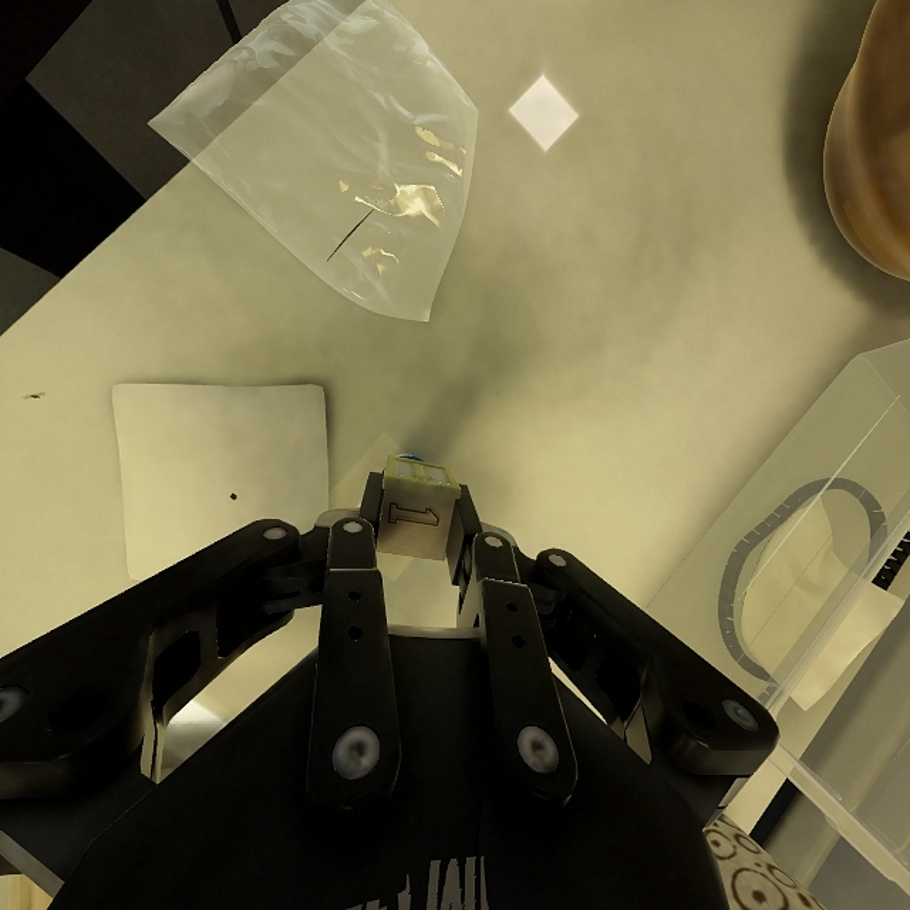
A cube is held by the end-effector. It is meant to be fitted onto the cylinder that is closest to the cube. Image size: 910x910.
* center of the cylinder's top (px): x=407, y=482
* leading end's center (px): x=413, y=492
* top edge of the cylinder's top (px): x=407, y=455
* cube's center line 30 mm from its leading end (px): x=416, y=519
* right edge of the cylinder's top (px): x=434, y=482
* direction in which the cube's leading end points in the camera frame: [-0.15, -0.24, 0.96]
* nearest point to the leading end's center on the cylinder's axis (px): x=409, y=488
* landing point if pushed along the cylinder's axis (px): x=410, y=486

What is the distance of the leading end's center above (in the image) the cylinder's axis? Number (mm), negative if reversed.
-2

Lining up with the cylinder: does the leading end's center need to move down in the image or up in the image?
up

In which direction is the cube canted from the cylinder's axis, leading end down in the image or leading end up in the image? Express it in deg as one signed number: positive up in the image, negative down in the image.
13

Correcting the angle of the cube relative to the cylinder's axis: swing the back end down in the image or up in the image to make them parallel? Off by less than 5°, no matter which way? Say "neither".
up

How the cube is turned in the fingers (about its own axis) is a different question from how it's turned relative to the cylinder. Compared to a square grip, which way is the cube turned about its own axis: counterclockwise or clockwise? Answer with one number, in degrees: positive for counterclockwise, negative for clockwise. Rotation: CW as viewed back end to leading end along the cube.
-2

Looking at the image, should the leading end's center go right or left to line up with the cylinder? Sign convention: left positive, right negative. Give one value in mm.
2

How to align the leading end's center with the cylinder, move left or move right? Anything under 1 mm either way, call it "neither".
left
